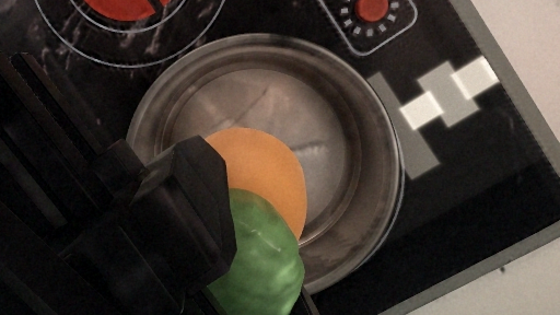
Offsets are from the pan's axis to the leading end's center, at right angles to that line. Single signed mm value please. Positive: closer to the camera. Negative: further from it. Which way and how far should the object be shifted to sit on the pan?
-1.0
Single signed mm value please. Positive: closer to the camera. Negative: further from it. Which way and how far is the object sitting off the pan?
1.0
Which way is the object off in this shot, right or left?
It's off to the left.
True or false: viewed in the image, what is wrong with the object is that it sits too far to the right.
False
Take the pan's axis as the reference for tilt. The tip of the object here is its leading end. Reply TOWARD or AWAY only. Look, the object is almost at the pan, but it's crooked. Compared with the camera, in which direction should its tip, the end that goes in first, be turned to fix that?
AWAY
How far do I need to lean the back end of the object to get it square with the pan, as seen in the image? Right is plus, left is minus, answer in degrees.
6.1°
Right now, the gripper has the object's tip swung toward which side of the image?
Right
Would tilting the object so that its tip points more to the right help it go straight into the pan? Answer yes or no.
no
